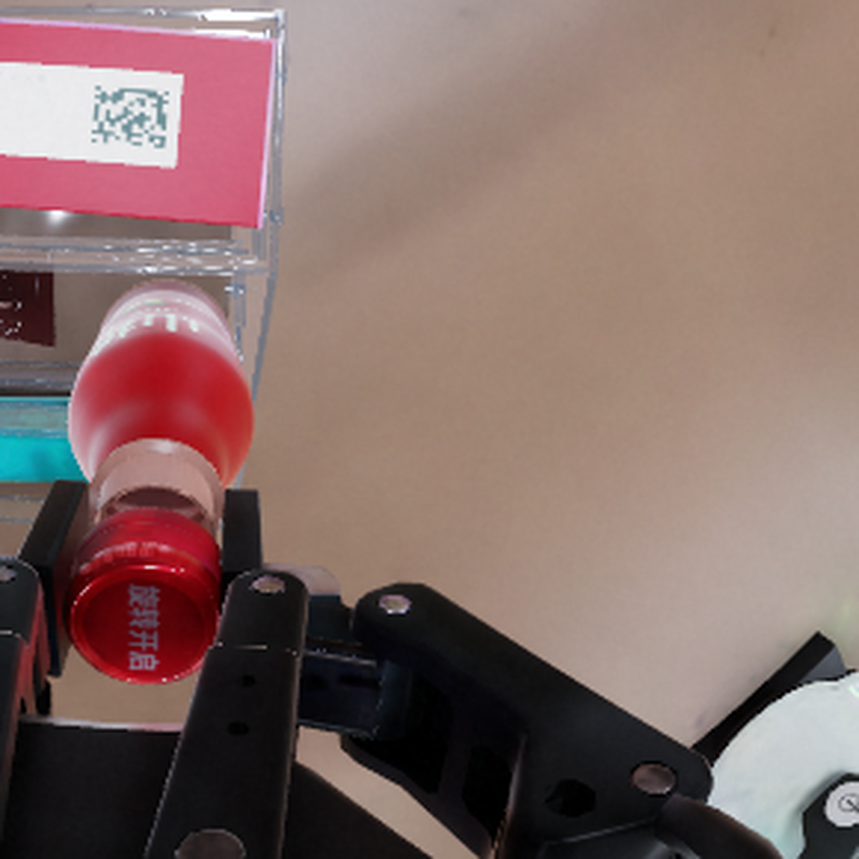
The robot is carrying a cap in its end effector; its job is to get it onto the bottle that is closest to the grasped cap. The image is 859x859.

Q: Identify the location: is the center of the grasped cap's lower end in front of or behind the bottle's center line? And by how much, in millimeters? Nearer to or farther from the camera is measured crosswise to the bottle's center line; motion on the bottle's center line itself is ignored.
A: behind, 4.4 mm
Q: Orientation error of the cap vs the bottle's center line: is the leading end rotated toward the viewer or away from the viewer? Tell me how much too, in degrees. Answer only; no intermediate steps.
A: toward, 3°
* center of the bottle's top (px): (153, 539)
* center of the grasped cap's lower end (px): (150, 571)
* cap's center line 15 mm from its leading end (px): (145, 615)
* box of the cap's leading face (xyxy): [76, 505, 226, 631]
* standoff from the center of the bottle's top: 4.8 mm
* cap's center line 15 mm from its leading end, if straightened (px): (147, 612)
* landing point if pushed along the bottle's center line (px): (151, 559)
